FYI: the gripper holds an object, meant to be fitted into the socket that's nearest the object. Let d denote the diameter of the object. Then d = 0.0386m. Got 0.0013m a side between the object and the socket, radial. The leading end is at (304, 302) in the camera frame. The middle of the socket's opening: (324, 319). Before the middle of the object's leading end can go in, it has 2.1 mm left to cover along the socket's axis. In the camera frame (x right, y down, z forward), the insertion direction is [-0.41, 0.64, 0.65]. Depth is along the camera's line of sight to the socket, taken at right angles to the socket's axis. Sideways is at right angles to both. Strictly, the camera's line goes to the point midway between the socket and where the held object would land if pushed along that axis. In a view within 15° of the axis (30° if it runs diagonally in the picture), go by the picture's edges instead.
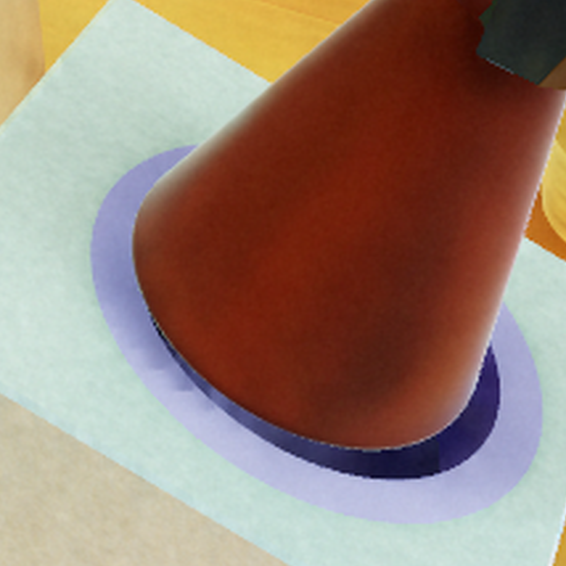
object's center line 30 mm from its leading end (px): (447, 88)
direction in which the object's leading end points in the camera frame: [-0.41, 0.63, 0.66]
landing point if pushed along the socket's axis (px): (295, 316)
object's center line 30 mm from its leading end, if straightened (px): (446, 84)

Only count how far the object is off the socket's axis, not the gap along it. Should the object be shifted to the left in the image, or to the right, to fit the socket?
It should be shifted to the right.

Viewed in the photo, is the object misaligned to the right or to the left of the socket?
Left

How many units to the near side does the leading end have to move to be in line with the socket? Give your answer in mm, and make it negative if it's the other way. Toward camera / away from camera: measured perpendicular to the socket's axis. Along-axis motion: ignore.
-2

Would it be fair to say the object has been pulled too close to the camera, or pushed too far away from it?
pulled

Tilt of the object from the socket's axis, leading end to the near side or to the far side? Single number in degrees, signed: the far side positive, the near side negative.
1
